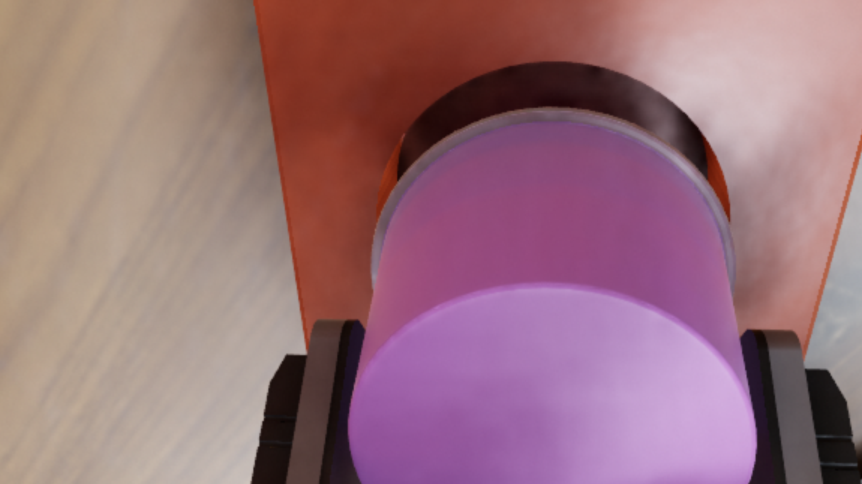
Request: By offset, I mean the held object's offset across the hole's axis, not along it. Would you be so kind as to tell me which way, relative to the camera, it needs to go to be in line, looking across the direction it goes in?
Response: Toward the camera
